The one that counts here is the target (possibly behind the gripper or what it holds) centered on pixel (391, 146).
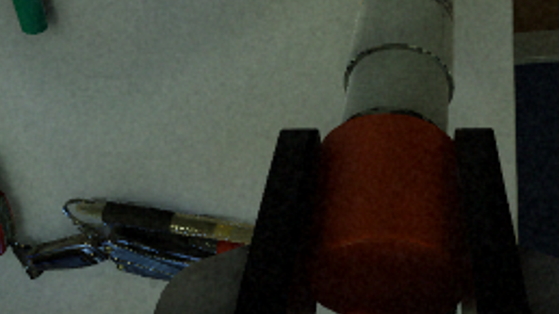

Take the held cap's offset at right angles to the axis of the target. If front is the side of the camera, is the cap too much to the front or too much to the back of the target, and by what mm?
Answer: Too much to the front, 8.8 mm.

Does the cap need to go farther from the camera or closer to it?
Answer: Farther from the camera, by 8.8 mm.

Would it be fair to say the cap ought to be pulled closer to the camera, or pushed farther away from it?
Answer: pushed

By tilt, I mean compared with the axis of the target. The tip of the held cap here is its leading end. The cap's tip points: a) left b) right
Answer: a
